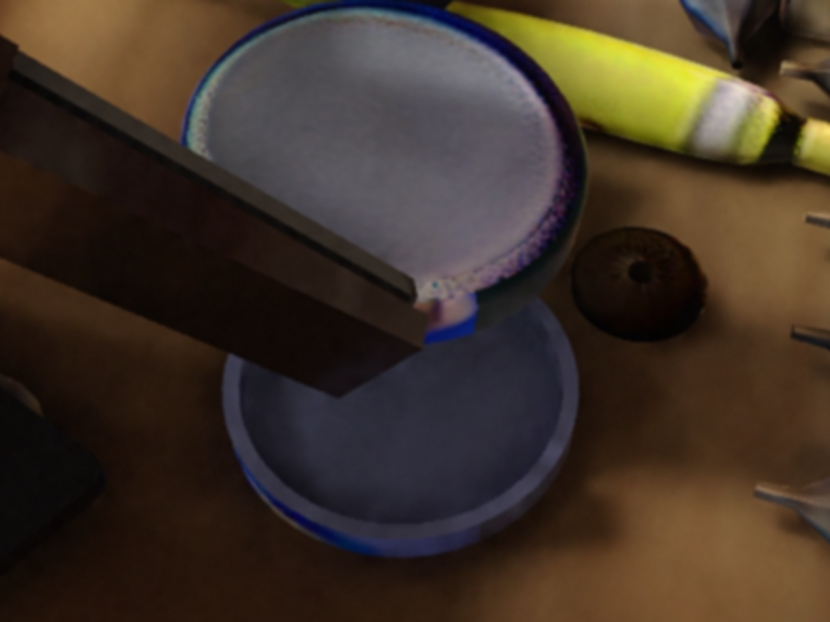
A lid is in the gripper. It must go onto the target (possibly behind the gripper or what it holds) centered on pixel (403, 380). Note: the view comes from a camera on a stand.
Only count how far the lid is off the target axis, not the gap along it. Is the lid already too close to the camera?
No
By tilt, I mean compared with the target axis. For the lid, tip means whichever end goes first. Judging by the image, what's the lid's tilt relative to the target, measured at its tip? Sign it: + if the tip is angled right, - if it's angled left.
-4°
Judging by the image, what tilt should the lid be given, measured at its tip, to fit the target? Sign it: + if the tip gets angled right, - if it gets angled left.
4°
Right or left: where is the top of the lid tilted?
right
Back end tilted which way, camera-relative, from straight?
Toward the camera.
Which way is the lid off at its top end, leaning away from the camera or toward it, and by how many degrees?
Toward the camera, 3°
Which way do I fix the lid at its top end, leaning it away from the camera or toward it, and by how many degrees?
Away from the camera, 3°
